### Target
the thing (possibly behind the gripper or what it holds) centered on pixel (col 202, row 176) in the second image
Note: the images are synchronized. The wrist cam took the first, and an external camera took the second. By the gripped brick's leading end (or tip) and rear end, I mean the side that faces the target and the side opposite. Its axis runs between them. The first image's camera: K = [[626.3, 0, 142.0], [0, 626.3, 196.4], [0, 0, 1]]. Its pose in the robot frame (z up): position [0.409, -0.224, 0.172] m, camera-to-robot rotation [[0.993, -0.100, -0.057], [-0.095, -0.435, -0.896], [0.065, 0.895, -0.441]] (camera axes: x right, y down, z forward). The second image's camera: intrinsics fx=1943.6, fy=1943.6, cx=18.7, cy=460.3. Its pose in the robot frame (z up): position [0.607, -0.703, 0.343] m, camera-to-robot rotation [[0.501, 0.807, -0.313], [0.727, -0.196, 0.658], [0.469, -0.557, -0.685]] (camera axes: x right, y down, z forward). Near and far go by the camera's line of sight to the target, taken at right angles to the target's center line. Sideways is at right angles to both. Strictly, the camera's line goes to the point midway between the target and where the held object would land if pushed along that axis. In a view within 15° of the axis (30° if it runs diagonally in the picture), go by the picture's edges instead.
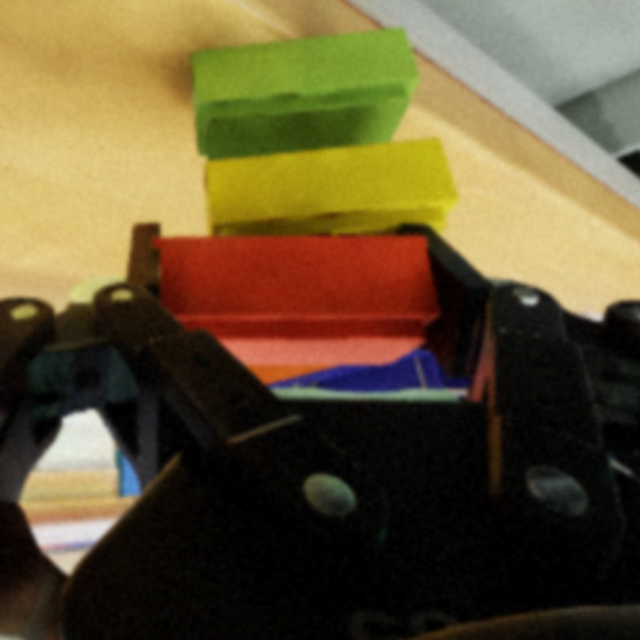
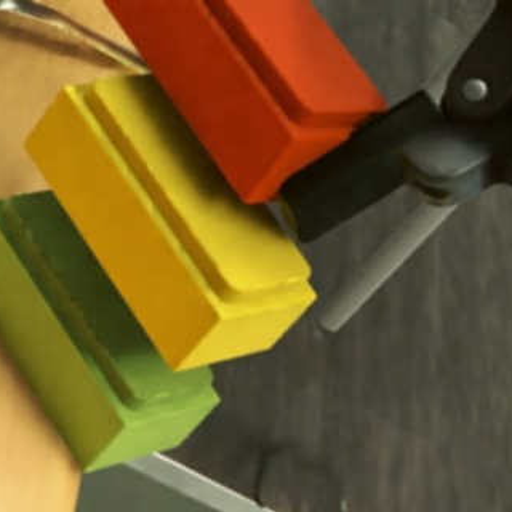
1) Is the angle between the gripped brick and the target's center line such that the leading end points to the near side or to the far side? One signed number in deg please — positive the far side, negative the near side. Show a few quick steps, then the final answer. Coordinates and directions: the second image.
Leading end at (219, 95)
20 mm back along its center line: (267, 25)
If it were straight, that would be at (270, 30)
The difference has a component of 1.9 px to the far side
At about 2.37 px/mm, that's 1.9 / 2.37 = 0.8 mm
Its rear end leans asin(0.8 / 20) = 2° that way, so its leading end points to the near side
Answer: -2
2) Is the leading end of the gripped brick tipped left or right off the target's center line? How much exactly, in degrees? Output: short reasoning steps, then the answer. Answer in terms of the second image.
Leading end at (219, 95)
20 mm back along its center line: (267, 25)
If it were straight, that would be at (270, 30)
The difference has a component of 4.6 px left
At about 4.74 px/mm, that's 4.6 / 4.74 = 1.0 mm
Its rear end leans asin(1.0 / 20) = 3° that way, so its leading end points right
Answer: right, 3 degrees
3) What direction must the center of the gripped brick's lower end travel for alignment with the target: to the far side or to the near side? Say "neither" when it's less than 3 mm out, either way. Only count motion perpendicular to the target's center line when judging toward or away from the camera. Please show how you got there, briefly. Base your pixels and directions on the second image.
The second image: leading end at (219, 95), target at (202, 176)
The first image: leading end at (276, 259), target at (327, 251)
Let g be the gap along the axis, d the offset away from the second image's camera, and s the offset to the right in the second image
s ≈ -8.2 mm
In the second image it looks 15.8 mm out along the axis: 0.83 g + 0.55 d + 0.01 s = 15.8
In the first image it looks -0.1 mm out along the axis: 0.94 g - 0.32 d - 0.08 s = -0.1
Solving: g = 6.0 mm, d = 19.9 mm
Answer: near side
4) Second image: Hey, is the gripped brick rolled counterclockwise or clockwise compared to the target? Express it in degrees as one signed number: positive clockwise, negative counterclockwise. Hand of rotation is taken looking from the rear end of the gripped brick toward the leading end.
+5
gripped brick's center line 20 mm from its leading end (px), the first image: (284, 337)
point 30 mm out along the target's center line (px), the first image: (350, 360)
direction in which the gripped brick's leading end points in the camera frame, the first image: [0.00, -0.89, 0.45]
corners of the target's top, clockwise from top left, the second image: (87, 77), (172, 69), (318, 275), (235, 293)
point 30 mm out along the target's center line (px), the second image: (281, 79)
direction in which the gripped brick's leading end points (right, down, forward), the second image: [-0.45, 0.61, 0.66]
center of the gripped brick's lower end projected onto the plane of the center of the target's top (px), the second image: (204, 113)
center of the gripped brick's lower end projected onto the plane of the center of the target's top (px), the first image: (273, 238)
